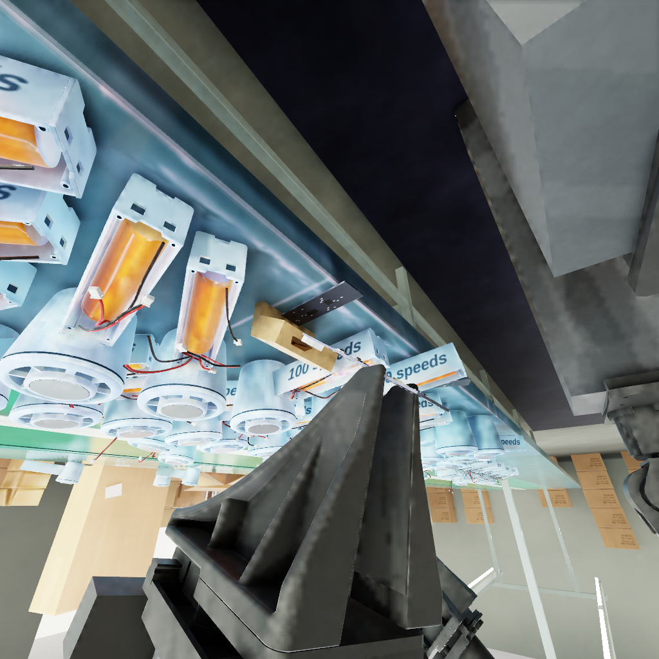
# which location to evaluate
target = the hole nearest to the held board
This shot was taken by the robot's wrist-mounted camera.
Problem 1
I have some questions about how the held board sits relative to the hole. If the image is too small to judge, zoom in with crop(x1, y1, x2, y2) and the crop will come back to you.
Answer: crop(220, 220, 420, 420)
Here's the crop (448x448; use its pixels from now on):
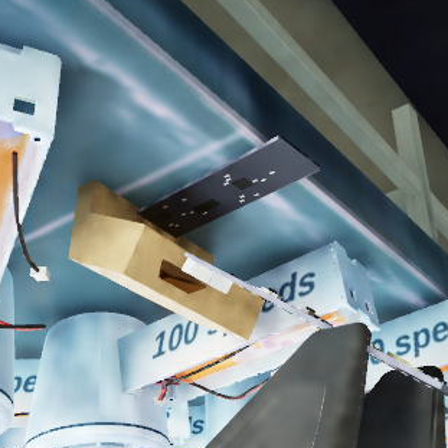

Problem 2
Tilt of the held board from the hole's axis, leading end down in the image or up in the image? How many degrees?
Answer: 7° up

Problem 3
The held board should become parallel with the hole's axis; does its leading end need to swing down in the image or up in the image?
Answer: down

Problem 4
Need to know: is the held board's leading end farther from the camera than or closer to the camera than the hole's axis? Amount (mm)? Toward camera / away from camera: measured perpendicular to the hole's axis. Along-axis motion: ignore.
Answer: 5 mm closer

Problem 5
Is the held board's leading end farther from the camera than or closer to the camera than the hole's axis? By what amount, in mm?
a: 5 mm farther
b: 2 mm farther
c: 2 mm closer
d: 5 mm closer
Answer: d

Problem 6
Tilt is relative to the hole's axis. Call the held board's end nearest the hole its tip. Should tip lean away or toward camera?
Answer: toward
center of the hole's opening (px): (182, 280)
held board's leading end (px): (208, 274)
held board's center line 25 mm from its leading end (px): (254, 299)
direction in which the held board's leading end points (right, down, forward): [-0.49, -0.20, 0.85]
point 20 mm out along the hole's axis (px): (231, 294)
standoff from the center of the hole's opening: 15 mm
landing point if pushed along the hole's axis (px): (172, 265)
